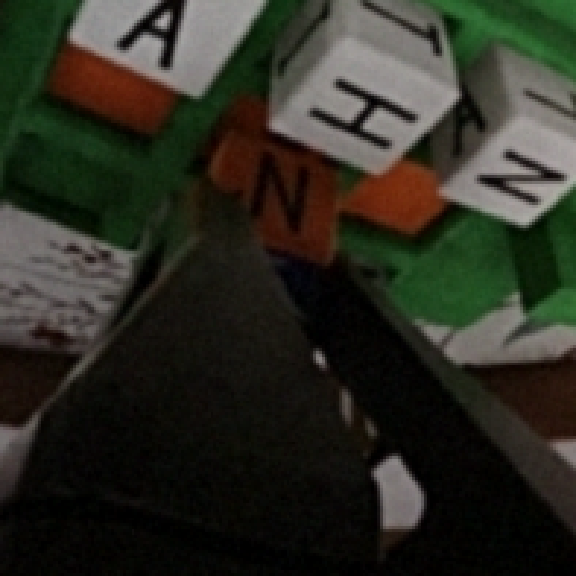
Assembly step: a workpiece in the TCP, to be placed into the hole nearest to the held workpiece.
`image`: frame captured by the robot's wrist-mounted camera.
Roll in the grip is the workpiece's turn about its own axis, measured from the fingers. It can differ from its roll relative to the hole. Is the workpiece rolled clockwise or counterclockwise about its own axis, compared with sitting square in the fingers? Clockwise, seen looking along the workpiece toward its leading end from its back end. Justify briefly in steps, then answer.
Across its leading end, its midline runs from (211, 161) to (318, 202)
Square in the fingers, that would run from (216, 153) to (311, 209)
So it's rolled about 13° counterclockwise
So: Counterclockwise
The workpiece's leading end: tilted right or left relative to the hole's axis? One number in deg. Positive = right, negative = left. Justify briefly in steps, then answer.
Leading end at (265, 182)
10 mm back along its center line: (256, 227)
If it were straight, that would be at (261, 229)
The difference has a component of 5.4 px left
At about 6.24 px/mm, that's 5.4 / 6.24 = 0.9 mm
Its back end leans asin(0.9 / 10) = 5° that way, so its leading end points right
So: 5
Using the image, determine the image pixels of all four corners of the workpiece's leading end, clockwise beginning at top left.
(231, 123), (344, 167), (294, 233), (192, 195)
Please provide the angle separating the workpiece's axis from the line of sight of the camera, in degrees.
48°
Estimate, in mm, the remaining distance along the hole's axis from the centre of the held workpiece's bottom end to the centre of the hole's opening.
5.9 mm
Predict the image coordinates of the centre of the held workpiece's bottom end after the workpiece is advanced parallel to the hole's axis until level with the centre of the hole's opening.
(267, 157)
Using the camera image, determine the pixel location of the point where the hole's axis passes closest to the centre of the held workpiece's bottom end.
(265, 184)
